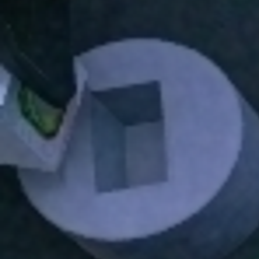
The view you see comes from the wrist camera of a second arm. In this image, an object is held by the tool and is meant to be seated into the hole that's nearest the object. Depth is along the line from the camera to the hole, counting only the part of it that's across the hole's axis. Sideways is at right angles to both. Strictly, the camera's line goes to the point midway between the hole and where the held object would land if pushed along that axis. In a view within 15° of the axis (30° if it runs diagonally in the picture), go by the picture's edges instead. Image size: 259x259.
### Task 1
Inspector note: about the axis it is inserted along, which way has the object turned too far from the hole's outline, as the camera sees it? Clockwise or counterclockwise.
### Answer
clockwise
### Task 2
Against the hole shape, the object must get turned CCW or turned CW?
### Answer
CCW
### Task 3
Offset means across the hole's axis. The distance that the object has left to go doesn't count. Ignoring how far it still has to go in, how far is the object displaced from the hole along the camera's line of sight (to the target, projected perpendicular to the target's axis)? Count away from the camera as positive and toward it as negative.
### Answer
+20.2 mm
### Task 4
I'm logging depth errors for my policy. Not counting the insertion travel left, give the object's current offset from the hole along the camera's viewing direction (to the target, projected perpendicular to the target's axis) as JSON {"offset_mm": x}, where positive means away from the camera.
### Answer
{"offset_mm": 20.2}
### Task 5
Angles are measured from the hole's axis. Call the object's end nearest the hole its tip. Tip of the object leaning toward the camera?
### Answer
No
